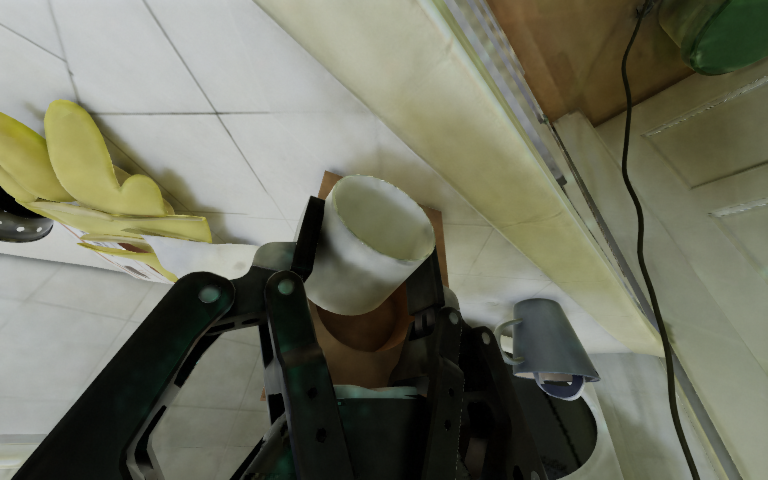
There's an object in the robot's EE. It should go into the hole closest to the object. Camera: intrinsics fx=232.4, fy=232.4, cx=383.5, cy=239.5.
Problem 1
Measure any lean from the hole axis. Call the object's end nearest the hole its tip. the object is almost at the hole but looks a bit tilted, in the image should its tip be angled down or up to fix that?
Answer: its tip should be angled up.
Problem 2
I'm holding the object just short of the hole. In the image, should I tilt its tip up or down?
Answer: Up
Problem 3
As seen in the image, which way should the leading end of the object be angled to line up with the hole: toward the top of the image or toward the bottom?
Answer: top
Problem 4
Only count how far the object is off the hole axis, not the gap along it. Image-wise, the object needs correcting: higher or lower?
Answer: Lower
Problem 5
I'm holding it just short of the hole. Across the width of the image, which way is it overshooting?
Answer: To the left.
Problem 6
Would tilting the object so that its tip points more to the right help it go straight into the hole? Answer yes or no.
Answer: yes
